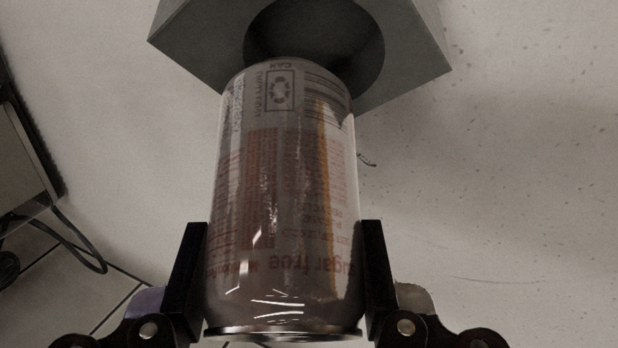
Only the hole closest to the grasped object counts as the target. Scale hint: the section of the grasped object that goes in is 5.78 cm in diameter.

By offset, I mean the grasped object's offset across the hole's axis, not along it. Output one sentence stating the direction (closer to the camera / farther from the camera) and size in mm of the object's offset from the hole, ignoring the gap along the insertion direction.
The object is 17 mm farther from the camera.
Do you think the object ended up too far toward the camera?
No
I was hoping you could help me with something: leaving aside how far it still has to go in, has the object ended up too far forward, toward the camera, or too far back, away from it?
back
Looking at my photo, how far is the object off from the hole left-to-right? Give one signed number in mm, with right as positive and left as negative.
-11 mm
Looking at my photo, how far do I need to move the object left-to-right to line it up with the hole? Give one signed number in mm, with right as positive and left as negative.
+11 mm
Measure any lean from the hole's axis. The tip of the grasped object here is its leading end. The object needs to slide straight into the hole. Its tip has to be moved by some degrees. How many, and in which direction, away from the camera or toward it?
4 degrees, away from the camera.
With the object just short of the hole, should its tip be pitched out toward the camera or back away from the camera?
Back away from the camera
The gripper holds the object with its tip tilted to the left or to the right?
The tip is tilted to the left.
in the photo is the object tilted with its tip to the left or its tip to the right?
left
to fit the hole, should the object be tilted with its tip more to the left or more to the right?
right
